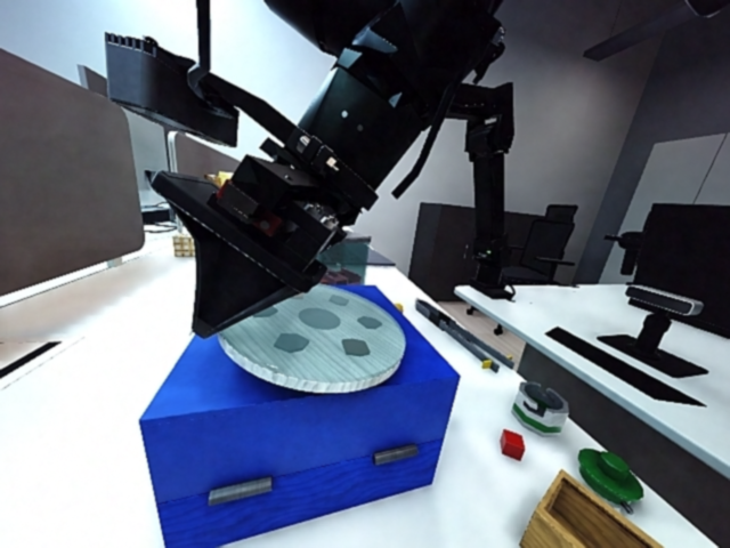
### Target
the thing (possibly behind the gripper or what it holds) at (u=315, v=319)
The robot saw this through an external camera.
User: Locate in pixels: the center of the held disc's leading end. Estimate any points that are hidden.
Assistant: (318, 325)
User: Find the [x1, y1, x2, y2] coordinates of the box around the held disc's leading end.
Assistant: [217, 289, 401, 393]
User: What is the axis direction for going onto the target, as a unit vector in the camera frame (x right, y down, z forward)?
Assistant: [-0.11, 0.95, 0.29]
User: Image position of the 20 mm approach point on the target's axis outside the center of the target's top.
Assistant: (316, 297)
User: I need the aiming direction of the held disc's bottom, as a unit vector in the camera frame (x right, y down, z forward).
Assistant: [-0.26, 0.93, 0.26]
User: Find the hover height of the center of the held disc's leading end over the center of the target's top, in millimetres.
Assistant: 12.4 mm
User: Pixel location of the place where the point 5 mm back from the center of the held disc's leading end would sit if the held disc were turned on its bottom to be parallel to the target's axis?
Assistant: (318, 319)
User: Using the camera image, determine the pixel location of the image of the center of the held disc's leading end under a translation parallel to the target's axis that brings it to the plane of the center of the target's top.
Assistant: (317, 340)
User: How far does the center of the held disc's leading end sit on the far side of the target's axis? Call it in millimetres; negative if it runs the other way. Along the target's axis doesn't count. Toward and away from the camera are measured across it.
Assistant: -32.9
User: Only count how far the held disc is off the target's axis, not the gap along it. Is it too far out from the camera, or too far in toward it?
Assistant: Too far in toward the camera, 32.9 mm.
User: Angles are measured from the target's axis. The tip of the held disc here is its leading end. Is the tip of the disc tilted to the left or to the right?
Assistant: The tip is tilted to the left.
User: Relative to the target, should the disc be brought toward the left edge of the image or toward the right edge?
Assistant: It should be brought toward the left edge.
